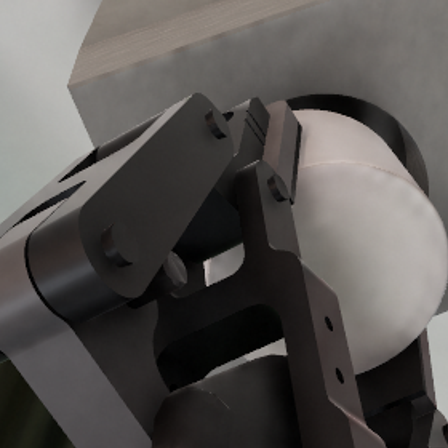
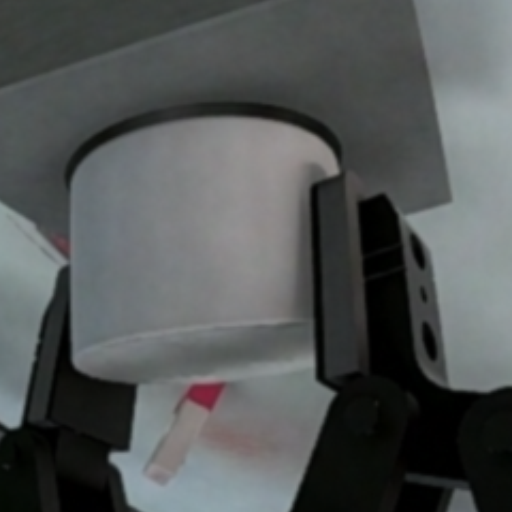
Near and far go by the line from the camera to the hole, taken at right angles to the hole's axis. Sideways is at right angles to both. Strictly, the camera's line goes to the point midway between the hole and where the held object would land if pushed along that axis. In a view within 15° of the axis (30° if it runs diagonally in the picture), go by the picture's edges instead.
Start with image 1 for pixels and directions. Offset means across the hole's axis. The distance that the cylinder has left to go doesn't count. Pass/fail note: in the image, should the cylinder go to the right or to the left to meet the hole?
To the right
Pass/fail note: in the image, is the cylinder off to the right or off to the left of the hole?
Off to the left
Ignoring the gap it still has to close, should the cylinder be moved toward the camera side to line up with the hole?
No
